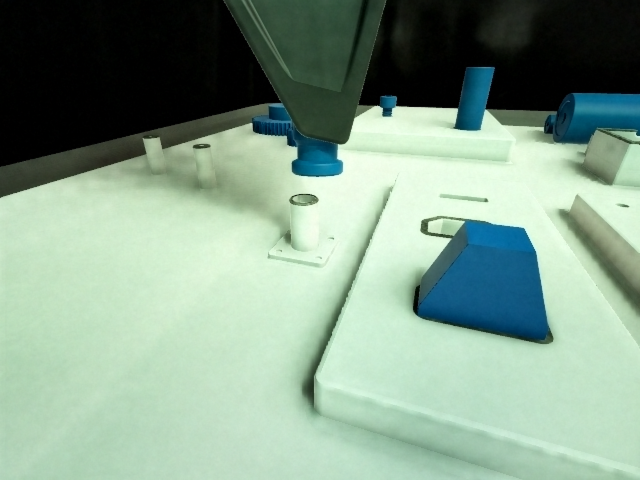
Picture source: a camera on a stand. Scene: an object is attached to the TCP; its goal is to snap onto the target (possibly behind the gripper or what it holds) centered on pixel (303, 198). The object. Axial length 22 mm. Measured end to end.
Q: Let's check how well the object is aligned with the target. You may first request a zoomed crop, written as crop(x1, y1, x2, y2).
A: crop(260, 110, 360, 210)
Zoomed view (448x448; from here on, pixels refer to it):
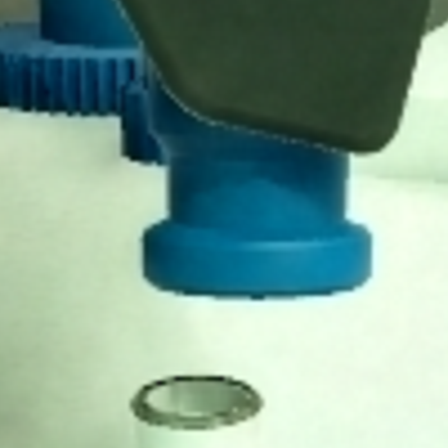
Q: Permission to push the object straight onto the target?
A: Not yet. Swing the object's top 7.6 degrees towards the camera, pivoting on its leading end. Shift the object 3.9 mm left and 2.2 mm towards the camera. Then push it straight on.
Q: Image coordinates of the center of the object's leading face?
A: (257, 283)
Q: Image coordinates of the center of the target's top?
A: (196, 396)
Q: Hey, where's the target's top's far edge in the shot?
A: (197, 373)
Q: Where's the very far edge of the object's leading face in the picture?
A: (254, 265)
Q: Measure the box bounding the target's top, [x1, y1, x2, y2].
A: [130, 373, 263, 421]
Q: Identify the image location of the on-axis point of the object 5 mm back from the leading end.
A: (257, 200)
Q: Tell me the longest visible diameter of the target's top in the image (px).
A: 133 px
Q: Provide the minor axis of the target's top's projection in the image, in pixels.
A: 48 px
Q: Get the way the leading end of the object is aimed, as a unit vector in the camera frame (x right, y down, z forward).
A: [-0.01, 0.94, 0.35]
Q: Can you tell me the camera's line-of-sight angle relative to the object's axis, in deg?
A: 81.1 degrees
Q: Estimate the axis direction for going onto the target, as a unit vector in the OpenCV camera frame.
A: [0.00, 0.88, 0.47]
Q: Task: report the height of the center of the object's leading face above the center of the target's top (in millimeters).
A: 6.6 mm
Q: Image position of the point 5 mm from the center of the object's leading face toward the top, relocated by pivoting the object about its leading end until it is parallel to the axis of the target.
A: (256, 202)
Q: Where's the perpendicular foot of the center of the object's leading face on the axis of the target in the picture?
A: (194, 294)
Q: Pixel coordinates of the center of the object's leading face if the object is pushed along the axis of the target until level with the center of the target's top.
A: (257, 383)
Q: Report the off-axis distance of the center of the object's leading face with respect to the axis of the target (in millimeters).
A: 4.5 mm
